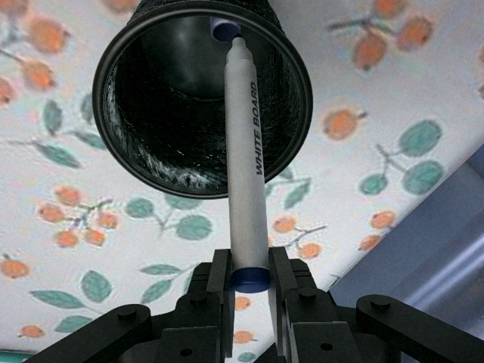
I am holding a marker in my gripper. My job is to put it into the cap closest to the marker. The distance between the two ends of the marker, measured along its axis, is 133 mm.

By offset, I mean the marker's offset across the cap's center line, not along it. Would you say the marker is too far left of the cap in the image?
No

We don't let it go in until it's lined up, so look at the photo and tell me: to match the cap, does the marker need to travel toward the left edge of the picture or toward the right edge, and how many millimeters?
Toward the left edge, 6.3 mm

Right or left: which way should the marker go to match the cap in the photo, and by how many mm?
Left, 6.3 mm

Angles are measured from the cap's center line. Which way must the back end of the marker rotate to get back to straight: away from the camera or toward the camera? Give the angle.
Away from the camera, 11°

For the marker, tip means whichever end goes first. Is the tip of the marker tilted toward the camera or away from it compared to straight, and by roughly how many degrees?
Away from the camera, 11°

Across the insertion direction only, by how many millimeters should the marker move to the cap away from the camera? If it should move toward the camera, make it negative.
+2.9 mm

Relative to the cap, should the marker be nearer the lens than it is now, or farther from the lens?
Farther
